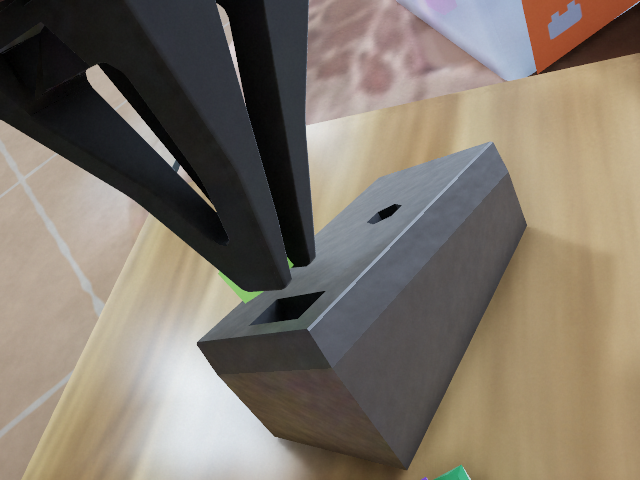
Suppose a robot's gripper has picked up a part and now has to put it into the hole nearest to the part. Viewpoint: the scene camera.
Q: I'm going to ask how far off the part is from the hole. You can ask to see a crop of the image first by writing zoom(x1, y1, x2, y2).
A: zoom(200, 210, 350, 360)
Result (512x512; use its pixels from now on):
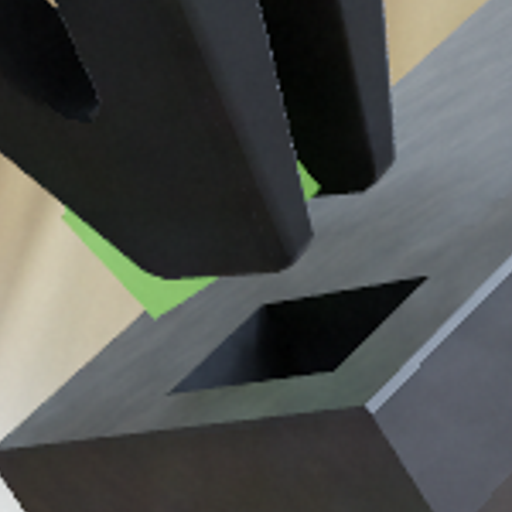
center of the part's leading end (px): (239, 251)
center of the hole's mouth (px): (295, 336)
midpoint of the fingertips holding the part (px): (279, 229)
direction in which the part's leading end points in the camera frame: [0.67, 0.74, 0.10]
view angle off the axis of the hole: 73°
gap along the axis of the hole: 6.8 mm
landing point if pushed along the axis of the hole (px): (289, 330)
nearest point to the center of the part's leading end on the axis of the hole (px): (244, 256)
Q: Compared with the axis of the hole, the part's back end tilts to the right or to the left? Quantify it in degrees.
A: 10° left
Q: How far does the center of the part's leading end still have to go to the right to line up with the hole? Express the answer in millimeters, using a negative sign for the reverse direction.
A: 0.1
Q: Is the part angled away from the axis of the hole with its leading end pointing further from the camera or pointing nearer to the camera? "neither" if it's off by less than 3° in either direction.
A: nearer
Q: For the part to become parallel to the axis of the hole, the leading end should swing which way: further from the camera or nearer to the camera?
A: further
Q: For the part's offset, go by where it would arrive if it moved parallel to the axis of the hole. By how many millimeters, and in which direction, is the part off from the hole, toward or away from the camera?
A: 2.0 mm away from the camera
